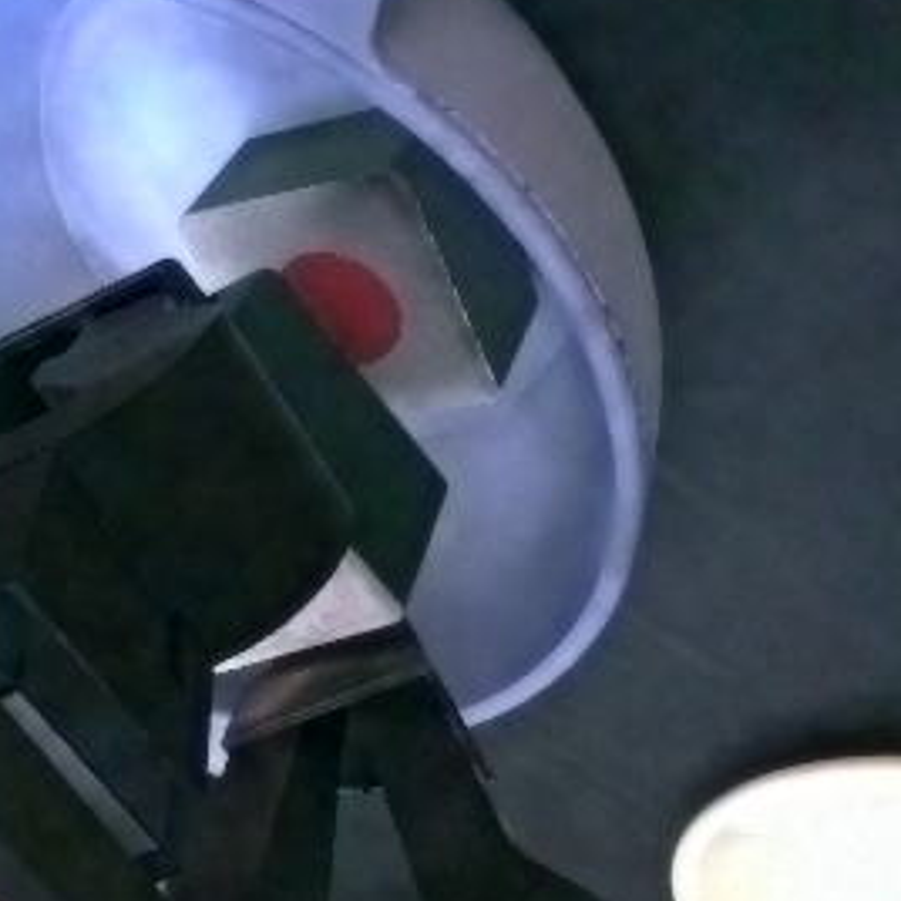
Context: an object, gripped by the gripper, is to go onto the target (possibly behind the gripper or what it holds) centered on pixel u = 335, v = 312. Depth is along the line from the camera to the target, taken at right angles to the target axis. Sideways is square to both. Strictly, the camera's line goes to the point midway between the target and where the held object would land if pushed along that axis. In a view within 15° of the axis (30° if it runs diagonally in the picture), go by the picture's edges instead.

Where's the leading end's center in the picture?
(260, 423)
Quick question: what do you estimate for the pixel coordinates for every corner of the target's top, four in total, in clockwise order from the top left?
(168, 219), (400, 169), (504, 405), (282, 429)
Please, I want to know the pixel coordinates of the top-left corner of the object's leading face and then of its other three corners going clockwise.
(72, 361), (274, 258), (457, 488), (249, 559)
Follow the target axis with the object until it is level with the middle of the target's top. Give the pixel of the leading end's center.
(320, 329)
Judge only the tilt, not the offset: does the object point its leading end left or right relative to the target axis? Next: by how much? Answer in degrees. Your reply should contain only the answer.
Left, 3 degrees
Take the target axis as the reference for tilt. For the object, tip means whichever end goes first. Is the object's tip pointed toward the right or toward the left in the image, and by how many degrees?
Toward the left, 3°
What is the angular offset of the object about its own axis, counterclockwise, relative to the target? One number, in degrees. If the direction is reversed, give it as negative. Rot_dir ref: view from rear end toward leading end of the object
13
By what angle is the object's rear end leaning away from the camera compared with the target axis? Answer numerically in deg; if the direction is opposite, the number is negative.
-3
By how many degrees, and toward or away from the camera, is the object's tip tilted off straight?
3 degrees, away from the camera.
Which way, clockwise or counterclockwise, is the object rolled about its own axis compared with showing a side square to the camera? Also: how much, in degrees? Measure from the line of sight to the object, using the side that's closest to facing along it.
Clockwise, 30 degrees
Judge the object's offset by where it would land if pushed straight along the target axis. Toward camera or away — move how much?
4.3 mm toward the camera.
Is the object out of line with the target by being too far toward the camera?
No
